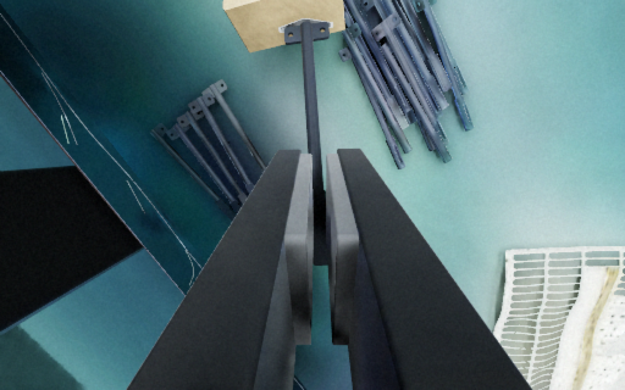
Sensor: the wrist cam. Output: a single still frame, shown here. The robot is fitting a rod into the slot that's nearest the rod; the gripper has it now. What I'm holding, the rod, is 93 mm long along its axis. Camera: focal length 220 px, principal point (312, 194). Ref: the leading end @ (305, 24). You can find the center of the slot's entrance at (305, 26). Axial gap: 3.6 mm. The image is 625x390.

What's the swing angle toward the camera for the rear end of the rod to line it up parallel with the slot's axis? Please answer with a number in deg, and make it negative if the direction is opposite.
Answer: 1
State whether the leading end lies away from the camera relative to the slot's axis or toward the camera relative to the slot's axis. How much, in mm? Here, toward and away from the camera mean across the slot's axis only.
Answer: toward, 4 mm
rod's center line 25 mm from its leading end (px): (309, 79)
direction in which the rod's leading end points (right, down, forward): [-0.06, -0.98, 0.18]
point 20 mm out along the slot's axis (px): (308, 66)
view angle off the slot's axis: 41 degrees
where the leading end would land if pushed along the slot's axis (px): (305, 17)
